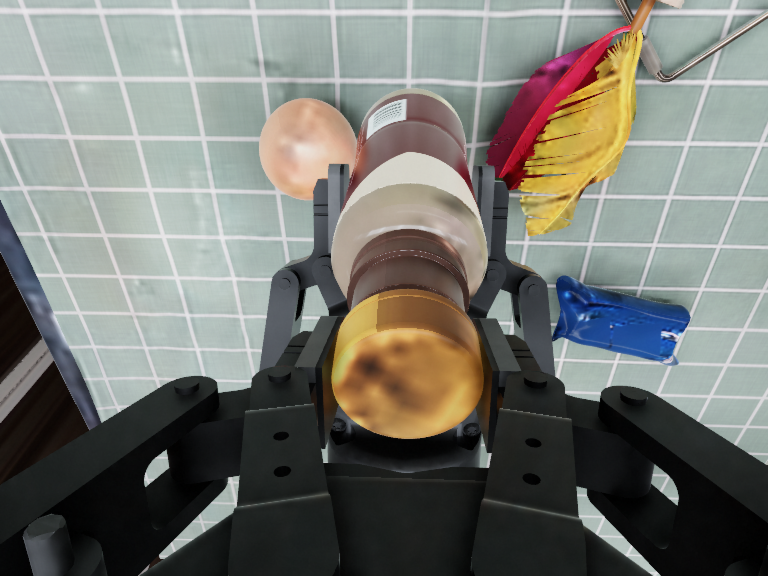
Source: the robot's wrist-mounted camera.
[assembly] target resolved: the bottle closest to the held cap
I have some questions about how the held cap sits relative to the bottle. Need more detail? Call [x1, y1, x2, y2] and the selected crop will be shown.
[270, 220, 480, 430]
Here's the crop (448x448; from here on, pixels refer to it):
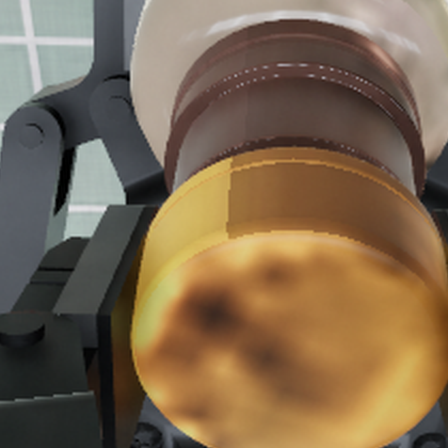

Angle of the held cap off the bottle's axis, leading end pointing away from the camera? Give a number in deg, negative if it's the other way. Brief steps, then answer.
Leading end at (292, 273)
10 mm back along its center line: (292, 324)
If it were straight, that would be at (292, 326)
The difference has a component of 2.5 px closer to the camera
At about 5.89 px/mm, that's 2.5 / 5.89 = 0.4 mm
Its tail end leans asin(0.4 / 10) = 2° that way, so its leading end points farther from the camera
Answer: 2

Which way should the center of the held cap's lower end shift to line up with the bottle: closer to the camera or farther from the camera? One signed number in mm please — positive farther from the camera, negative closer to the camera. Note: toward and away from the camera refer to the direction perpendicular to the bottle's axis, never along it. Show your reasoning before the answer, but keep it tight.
Leading end at (292, 273), bottle at (292, 241)
Gap along the axis ≈ 6.1 mm
Pushed straight on, it lands at (293, 243)
Its miss has a component of 2.1 px farther from the camera
Scale that way ≈ 5.68 px/mm
Offset = 2.1 / 5.68 = 0.4 mm
Answer: -0.4

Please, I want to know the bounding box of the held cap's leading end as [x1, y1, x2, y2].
[142, 146, 444, 382]

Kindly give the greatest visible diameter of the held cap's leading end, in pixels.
302 px

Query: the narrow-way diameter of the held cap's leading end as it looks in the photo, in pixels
236 px

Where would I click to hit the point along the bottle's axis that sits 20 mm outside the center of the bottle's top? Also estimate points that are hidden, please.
(291, 346)

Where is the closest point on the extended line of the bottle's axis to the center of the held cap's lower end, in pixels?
(292, 271)

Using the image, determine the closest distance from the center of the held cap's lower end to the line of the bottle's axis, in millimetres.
0.4 mm
